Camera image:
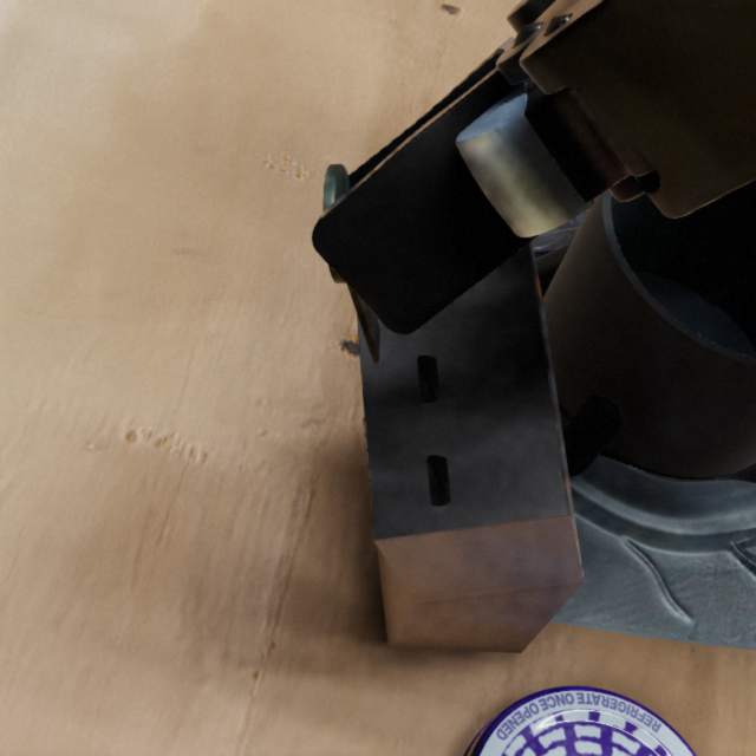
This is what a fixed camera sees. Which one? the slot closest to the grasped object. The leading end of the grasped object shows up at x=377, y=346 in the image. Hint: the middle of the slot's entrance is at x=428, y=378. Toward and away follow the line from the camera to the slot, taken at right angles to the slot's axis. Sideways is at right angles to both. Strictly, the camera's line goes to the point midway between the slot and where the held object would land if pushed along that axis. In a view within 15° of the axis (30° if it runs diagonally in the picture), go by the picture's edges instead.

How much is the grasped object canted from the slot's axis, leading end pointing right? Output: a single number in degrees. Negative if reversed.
-4
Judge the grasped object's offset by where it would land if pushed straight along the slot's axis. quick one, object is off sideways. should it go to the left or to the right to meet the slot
to the right
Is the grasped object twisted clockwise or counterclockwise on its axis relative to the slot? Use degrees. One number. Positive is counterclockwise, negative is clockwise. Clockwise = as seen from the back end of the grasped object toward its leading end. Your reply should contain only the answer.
-6
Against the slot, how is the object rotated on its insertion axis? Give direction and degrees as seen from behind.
Clockwise 6°
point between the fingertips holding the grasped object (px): x=363, y=261
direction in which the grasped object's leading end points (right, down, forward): [0.13, 0.40, 0.91]
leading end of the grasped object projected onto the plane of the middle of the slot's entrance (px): x=396, y=386
